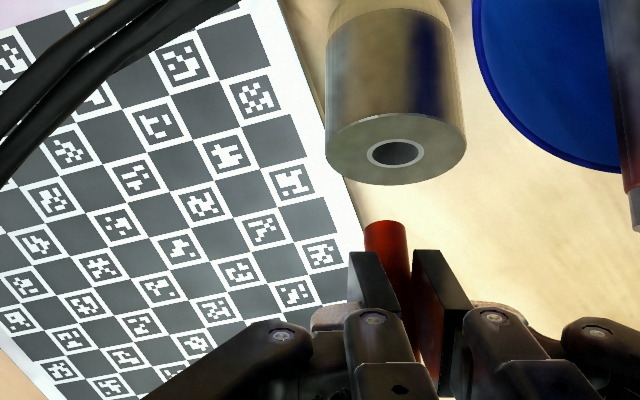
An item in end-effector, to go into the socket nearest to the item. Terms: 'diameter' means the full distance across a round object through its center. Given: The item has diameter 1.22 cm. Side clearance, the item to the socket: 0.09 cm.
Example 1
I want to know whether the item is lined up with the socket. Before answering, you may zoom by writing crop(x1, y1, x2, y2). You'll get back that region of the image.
crop(240, 130, 440, 330)
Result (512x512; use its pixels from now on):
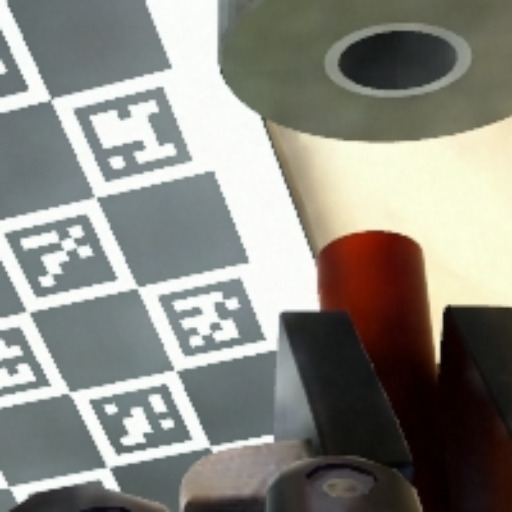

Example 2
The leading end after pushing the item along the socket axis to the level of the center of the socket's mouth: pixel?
(360, 63)

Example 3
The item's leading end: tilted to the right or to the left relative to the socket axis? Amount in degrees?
Left, 2 degrees

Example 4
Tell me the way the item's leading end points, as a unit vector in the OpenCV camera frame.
[-0.03, -0.86, 0.50]

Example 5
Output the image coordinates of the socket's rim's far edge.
(398, 90)

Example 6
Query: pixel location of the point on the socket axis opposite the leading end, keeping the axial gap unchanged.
(408, 251)

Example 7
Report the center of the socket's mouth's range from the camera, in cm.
19.4 cm

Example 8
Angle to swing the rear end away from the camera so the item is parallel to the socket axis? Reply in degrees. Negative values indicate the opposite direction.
4

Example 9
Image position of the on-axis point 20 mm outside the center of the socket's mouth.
(406, 213)

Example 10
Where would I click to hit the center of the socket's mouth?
(397, 61)

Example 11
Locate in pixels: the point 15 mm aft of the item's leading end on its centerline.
(380, 376)

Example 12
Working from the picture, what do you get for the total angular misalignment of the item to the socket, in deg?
5 degrees

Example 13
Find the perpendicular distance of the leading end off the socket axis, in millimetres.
4.5 mm
